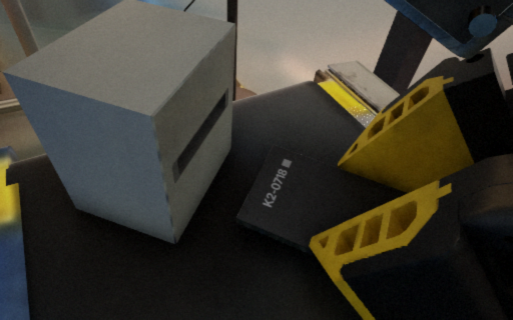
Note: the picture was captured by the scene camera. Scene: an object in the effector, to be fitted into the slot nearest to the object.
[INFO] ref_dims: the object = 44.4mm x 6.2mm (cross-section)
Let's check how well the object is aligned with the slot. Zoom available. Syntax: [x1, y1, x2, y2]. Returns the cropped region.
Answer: [100, 10, 400, 310]
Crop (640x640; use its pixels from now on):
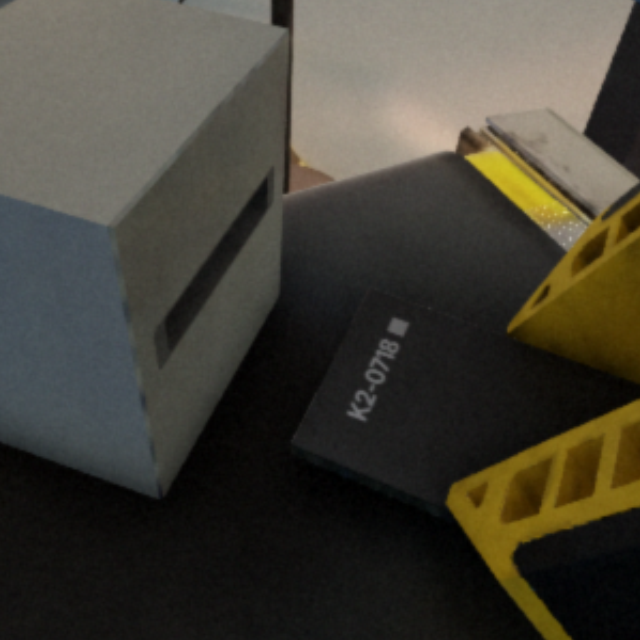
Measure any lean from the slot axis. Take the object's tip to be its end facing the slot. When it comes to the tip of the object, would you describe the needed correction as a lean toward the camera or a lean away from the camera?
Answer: Toward
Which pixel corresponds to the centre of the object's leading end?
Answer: [332, 365]
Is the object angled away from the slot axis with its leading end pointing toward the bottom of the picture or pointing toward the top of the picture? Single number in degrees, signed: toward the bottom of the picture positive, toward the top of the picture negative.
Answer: -3.7
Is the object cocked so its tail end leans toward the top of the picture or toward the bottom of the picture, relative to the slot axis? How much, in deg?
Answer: 3.7 degrees down
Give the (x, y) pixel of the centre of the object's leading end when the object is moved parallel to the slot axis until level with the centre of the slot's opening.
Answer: [233, 334]
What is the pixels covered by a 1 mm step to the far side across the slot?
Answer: 1.7
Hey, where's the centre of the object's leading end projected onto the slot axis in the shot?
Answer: [337, 291]
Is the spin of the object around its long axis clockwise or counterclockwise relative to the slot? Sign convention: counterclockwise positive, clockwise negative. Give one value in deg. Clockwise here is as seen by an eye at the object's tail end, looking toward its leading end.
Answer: 12.8
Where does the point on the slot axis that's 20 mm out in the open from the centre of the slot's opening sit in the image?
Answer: [315, 284]
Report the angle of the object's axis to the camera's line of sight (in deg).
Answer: 78.8
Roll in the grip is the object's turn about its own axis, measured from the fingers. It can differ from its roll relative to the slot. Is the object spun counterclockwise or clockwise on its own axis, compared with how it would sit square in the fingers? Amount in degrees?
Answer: 13.2 degrees counterclockwise
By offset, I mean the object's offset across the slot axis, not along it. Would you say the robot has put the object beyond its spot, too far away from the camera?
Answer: Yes
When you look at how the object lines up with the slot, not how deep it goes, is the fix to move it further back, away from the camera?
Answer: No
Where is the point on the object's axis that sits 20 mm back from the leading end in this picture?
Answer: [414, 397]
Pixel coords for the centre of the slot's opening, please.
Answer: [222, 257]
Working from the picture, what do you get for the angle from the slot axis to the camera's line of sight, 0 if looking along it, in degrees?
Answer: 70.8
